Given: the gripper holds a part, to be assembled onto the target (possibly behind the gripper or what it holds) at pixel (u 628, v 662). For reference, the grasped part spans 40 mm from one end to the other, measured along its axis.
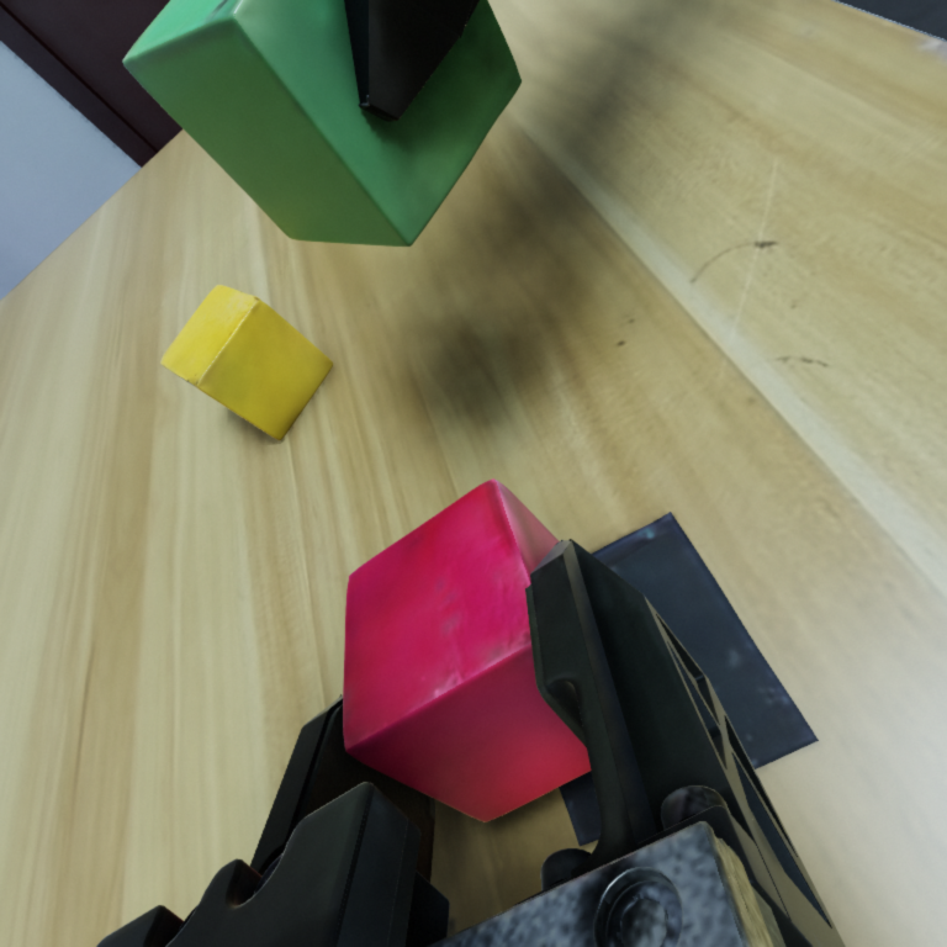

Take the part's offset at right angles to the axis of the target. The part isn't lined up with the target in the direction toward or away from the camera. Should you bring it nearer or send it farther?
Nearer
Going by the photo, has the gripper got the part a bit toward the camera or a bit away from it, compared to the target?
A bit away from the camera, 10.2 mm.
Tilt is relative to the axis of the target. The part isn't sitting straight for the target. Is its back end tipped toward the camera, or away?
Away
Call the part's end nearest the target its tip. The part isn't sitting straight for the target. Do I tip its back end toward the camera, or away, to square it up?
Toward
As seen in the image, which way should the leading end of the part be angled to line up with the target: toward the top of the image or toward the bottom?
top
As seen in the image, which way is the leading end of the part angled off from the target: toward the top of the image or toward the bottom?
bottom
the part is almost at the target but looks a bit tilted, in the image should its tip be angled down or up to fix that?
its tip should be angled up.
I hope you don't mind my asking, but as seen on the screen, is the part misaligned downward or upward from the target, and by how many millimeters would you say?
Downward, 13.3 mm
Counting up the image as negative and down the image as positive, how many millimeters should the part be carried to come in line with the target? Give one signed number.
-13.3 mm
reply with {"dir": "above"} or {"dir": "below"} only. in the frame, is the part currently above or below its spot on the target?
{"dir": "below"}
